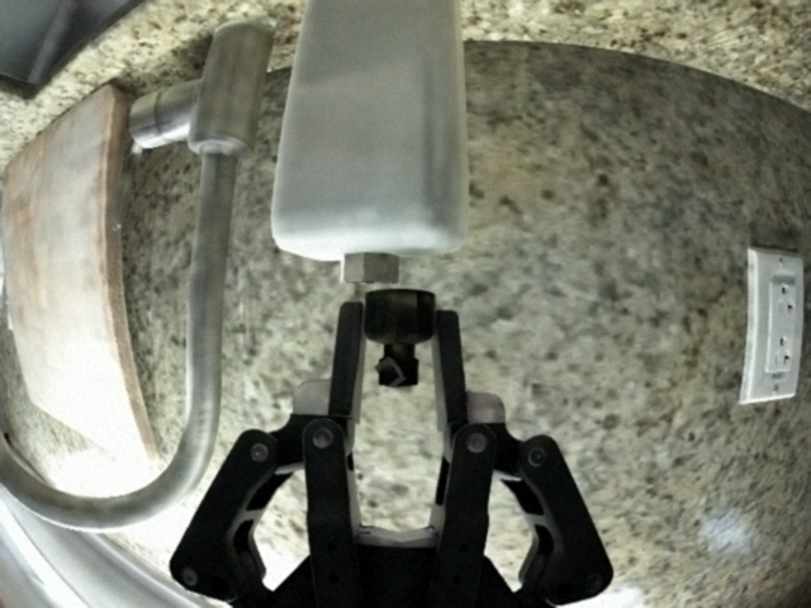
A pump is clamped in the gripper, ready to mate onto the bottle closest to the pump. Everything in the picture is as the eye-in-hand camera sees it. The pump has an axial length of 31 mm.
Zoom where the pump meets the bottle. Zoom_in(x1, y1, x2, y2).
zoom_in(310, 240, 520, 450)
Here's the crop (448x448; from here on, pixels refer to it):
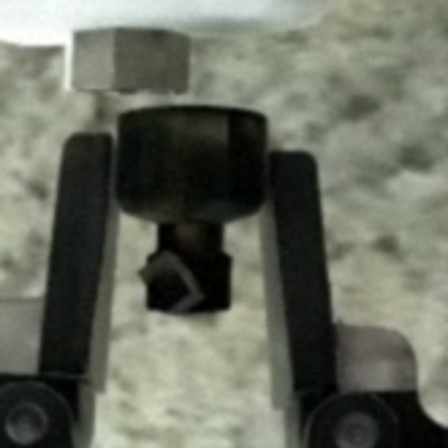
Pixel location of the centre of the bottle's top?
(125, 91)
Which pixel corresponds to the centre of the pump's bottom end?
(193, 115)
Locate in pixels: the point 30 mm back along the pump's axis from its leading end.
(187, 309)
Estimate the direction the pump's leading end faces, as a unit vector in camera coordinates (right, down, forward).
[0.03, -1.00, 0.10]
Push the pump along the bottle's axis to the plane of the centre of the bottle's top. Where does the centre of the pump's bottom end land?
(193, 92)
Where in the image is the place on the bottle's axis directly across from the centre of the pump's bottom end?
(124, 114)
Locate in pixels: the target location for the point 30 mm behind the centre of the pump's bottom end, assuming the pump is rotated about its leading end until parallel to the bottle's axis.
(187, 305)
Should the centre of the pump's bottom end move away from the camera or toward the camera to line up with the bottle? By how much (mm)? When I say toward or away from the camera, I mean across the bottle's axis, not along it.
Can't tell exactly from this view: probably between 22 mm toward and 8 mm away. I'd look again from closer, or from another side.
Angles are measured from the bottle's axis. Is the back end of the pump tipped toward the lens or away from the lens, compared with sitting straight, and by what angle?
Toward the lens, 7°
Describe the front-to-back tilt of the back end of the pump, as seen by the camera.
Leaning toward the camera
